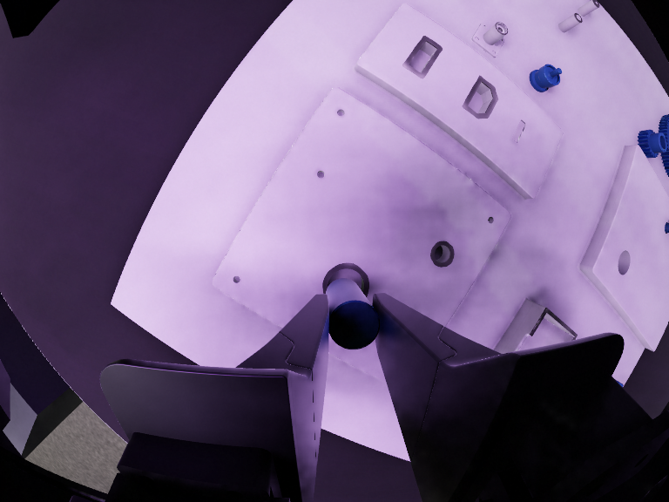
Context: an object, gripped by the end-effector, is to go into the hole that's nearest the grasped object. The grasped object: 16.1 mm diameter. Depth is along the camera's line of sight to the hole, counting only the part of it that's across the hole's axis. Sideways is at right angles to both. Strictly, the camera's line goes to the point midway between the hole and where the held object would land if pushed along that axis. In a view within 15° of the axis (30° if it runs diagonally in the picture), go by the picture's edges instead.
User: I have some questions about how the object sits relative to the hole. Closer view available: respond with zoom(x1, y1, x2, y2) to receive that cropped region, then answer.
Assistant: zoom(270, 240, 410, 380)
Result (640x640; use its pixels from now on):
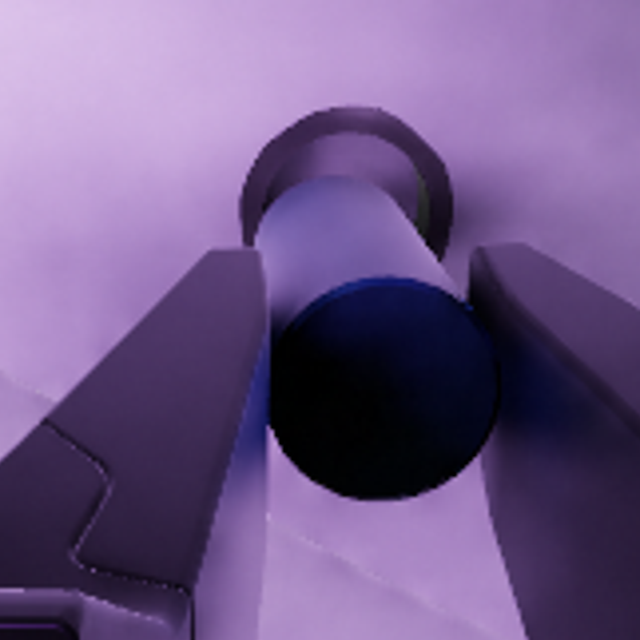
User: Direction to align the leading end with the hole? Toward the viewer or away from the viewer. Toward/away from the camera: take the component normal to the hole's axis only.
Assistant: Toward
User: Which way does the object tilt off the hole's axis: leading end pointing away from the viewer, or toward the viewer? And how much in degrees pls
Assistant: Away, 5°
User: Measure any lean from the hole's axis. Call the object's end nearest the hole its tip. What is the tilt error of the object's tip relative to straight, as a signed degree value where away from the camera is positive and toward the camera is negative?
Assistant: +5°
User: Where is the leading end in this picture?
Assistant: (333, 253)
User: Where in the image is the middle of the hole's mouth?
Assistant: (347, 215)
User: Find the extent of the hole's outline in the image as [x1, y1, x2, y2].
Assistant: [262, 132, 430, 296]
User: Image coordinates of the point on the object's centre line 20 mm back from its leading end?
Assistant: (350, 297)
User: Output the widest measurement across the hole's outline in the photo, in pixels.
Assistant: 169 px
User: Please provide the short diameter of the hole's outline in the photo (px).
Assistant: 162 px
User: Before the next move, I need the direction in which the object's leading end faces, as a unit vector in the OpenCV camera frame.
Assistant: [-0.05, -0.05, 1.00]
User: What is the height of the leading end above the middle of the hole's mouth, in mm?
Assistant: 2.4 mm
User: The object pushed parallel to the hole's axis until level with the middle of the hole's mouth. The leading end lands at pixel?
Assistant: (331, 247)
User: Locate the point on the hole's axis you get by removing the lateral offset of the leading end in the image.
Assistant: (350, 221)
